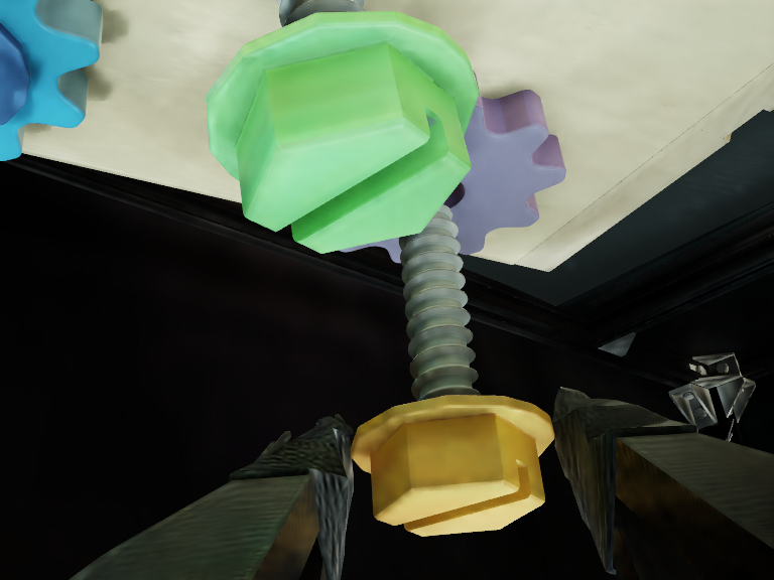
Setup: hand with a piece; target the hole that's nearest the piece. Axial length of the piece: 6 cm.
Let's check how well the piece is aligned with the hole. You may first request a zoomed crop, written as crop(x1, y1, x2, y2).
crop(260, 110, 610, 460)
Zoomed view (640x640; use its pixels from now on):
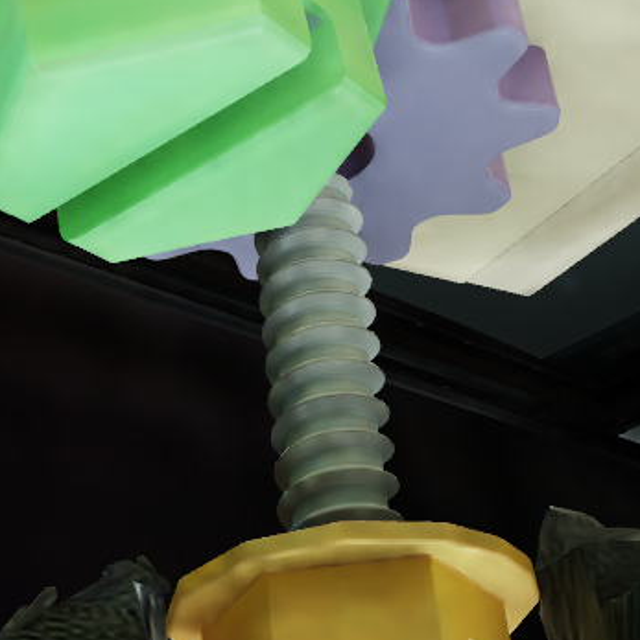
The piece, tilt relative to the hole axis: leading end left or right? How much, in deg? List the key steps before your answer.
Leading end at (301, 195)
30 mm back along its center line: (328, 436)
If it were straight, that would be at (338, 447)
The difference has a component of 8.5 px left
At about 10.19 px/mm, that's 8.5 / 10.19 = 0.8 mm
Its rear end leans asin(0.8 / 30) = 2° that way, so its leading end points right
Answer: 2 degrees right
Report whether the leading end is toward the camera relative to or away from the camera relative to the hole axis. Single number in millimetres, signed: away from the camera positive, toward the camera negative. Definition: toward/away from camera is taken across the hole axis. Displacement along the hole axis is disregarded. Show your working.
Leading end at (301, 195), hole at (314, 157)
Gap along the axis ≈ 4.9 mm
Pushed straight in, it lands at (296, 158)
Its miss has a component of 1.5 px toward the camera
Scale that way ≈ 5.14 px/mm
Offset = 1.5 / 5.14 = 0.3 mm
Answer: -0.3
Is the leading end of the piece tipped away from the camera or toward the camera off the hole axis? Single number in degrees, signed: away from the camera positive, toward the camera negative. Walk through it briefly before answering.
Leading end at (301, 195)
30 mm back along its center line: (328, 436)
If it were straight, that would be at (338, 447)
The difference has a component of 10.5 px toward the camera
At about 4.06 px/mm, that's 10.5 / 4.06 = 2.6 mm
Its rear end leans asin(2.6 / 30) = 5° that way, so its leading end points away from the camera
Answer: 5
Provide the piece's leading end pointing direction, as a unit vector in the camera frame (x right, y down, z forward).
[-0.06, -0.84, 0.54]
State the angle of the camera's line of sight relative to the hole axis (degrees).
56
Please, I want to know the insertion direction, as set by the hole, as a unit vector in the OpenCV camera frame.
[-0.10, -0.88, 0.47]
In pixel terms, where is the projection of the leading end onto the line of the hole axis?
(320, 194)
